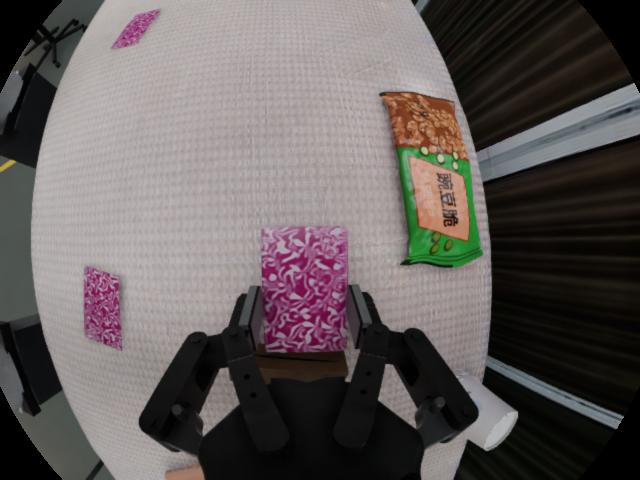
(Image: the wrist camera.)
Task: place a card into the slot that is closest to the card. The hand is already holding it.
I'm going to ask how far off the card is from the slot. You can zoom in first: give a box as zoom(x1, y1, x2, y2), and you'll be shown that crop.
zoom(270, 220, 460, 410)
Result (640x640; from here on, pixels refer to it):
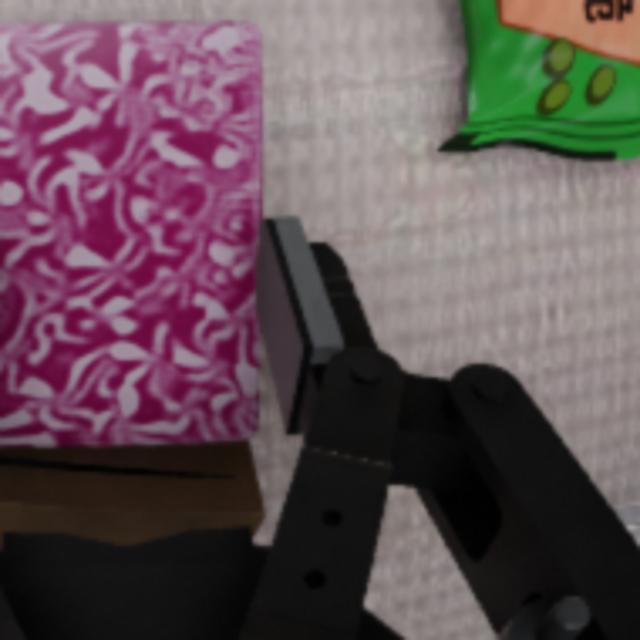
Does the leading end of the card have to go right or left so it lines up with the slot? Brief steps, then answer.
Leading end at [122, 446], slot at [74, 466]
Gap along the axis ≈ 10.0 mm
Pushed straight in, it lands at [114, 473]
Its miss has a component of 40.3 px right
Scale that way ≈ 4.68 px/mm
Offset = 40.3 / 4.68 = 8.6 mm
Final answer: left
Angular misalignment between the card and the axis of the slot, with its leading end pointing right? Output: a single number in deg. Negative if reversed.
+14
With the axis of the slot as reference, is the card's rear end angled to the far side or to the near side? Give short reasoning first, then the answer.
If it were straight, the card would be seen about 38° from end-on
It's seen about 65° from end-on
Its rear end leans 65 - 38 = 27° to the far side, so its leading end points to the near side
Final answer: far side
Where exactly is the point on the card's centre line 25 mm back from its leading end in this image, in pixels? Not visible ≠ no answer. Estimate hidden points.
[119, 334]
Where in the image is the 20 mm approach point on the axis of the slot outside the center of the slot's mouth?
[87, 410]
